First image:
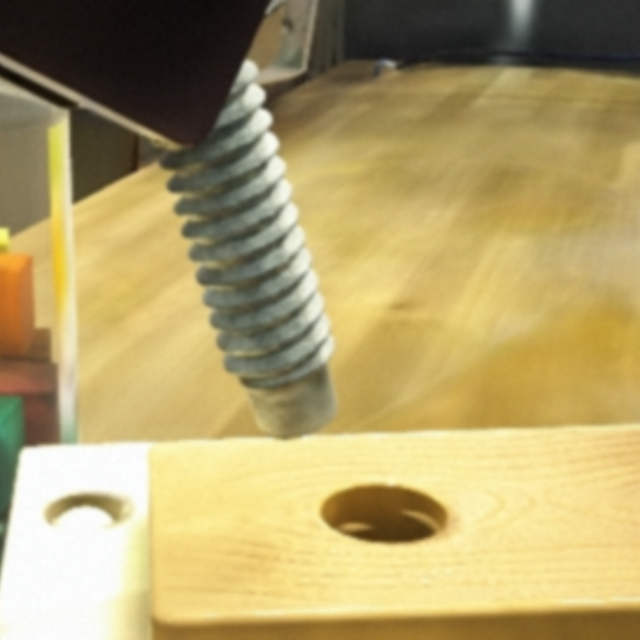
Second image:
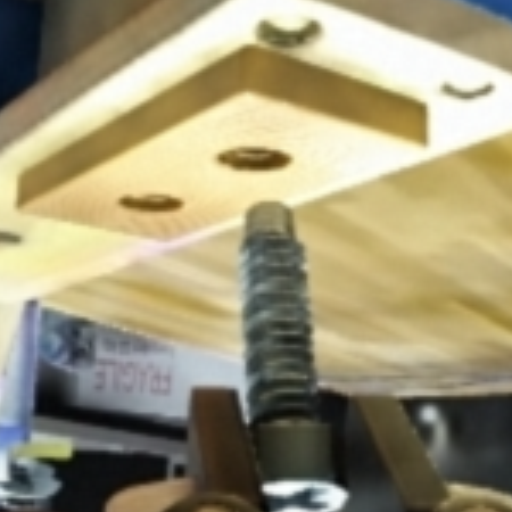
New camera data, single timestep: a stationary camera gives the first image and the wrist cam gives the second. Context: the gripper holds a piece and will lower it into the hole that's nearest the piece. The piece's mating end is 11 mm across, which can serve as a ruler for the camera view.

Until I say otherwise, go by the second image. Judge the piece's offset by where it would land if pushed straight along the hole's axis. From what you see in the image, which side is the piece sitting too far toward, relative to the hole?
The right
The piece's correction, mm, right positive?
-2.5 mm
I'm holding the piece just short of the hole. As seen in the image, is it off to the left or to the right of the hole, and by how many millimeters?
To the right, 2.5 mm
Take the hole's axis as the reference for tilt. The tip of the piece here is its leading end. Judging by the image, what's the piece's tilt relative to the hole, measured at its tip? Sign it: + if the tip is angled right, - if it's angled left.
-5°
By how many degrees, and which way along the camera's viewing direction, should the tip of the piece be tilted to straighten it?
16° toward the camera
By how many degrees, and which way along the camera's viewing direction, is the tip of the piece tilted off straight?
16° away from the camera
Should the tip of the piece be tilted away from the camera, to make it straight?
No
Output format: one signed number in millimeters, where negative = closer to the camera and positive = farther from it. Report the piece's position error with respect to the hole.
-10.0
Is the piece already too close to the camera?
Yes
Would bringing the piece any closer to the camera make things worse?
Yes
